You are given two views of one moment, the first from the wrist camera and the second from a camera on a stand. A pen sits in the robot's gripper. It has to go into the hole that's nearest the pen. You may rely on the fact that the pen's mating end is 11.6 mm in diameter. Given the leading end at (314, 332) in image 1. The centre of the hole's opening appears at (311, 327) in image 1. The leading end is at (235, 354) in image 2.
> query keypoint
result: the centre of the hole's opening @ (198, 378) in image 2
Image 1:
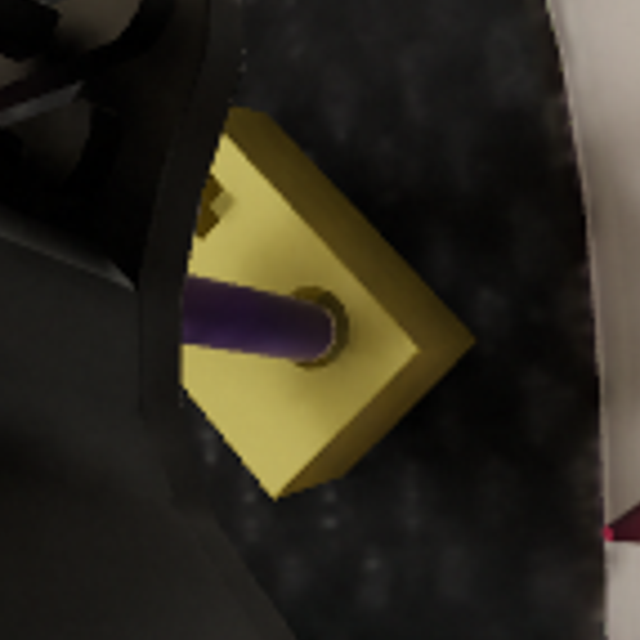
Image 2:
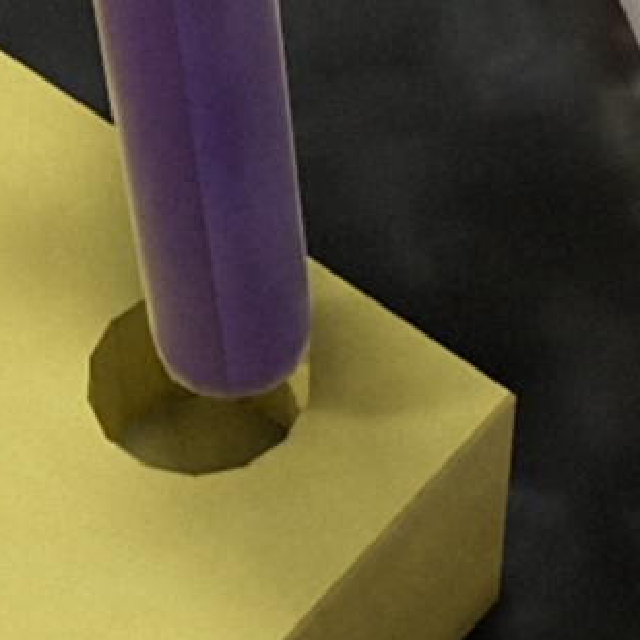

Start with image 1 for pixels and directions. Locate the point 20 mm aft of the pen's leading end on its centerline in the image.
(259, 323)

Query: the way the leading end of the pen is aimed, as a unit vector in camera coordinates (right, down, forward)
[0.62, 0.21, 0.76]

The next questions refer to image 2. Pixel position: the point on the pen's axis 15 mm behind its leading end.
(217, 214)

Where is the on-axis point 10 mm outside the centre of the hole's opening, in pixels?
(193, 302)

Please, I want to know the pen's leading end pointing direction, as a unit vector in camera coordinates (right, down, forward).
[0.09, 0.60, 0.79]

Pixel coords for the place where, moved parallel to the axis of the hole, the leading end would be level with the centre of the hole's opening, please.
(237, 383)

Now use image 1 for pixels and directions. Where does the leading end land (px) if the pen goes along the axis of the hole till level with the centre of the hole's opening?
(324, 331)

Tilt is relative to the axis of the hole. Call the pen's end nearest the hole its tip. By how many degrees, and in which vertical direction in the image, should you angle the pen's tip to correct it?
8° up

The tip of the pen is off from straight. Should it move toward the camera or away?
away

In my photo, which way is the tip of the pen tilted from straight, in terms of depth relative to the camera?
Toward the camera

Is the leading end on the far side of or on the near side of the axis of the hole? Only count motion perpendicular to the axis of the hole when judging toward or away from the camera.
near side
